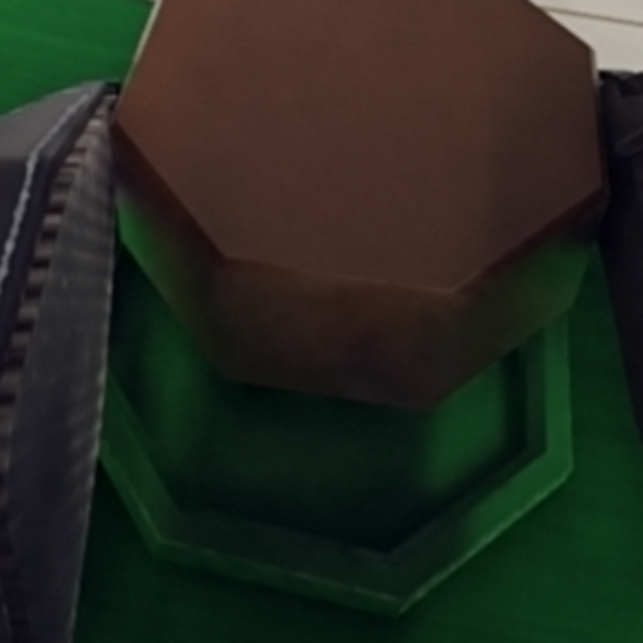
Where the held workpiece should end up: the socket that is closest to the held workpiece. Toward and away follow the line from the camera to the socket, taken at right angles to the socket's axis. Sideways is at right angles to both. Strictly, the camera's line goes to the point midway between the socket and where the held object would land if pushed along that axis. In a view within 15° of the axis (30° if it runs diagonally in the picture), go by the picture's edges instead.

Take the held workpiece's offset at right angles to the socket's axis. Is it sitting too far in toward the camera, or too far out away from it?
Too far out away from it

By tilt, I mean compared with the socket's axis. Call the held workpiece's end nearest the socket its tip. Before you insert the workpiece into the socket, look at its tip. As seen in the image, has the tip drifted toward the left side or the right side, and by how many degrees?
The right side, 10 degrees

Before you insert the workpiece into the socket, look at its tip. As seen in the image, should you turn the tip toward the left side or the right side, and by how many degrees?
The left side, 10 degrees

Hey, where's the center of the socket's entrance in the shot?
[324, 302]

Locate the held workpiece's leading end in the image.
[351, 202]

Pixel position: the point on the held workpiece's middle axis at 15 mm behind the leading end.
[361, 103]

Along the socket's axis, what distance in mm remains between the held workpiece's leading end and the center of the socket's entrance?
10 mm

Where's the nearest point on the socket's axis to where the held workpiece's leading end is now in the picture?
[347, 247]
